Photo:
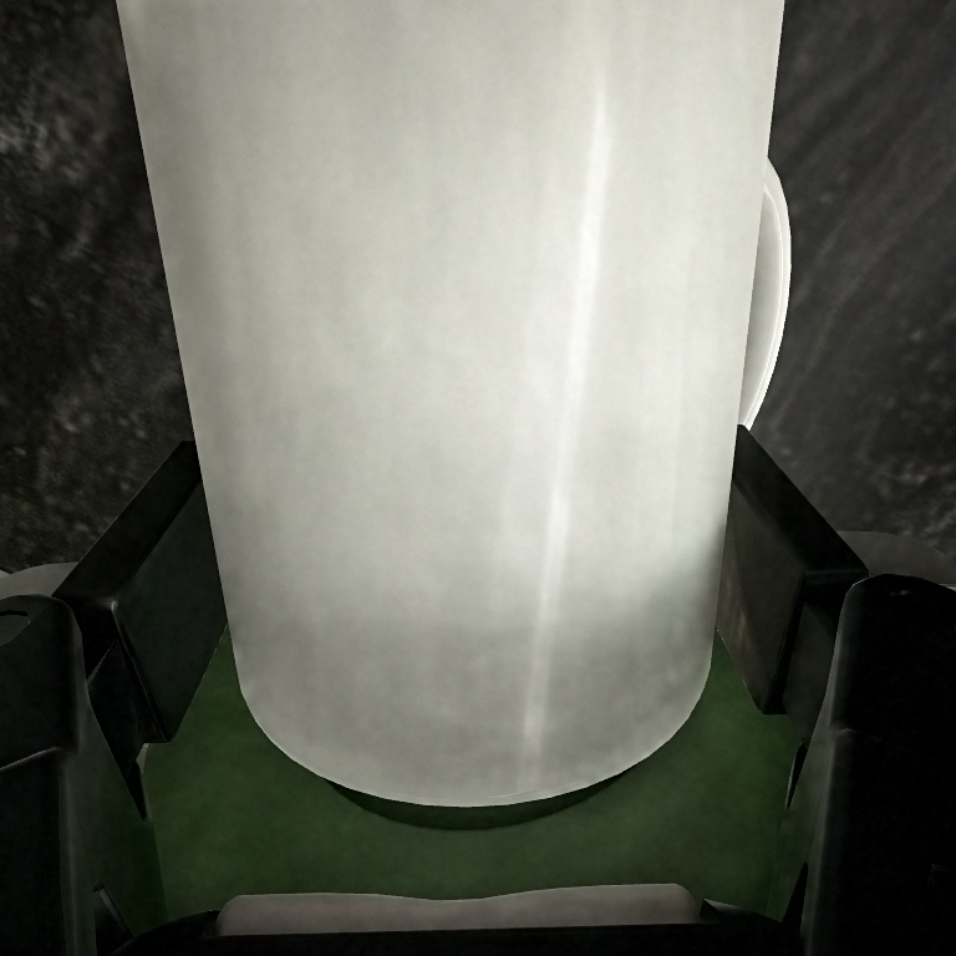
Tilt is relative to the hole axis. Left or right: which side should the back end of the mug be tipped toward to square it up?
Left
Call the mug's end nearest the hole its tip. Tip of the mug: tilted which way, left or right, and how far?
11° to the left
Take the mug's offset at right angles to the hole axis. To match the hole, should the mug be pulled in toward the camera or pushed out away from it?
Pushed out
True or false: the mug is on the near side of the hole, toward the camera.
True
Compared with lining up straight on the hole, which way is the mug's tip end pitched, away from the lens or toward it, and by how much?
Toward the lens, 9°
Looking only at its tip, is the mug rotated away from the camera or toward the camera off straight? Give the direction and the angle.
Toward the camera, 9°
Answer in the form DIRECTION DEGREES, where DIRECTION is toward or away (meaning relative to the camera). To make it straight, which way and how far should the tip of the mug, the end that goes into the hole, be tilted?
away 9
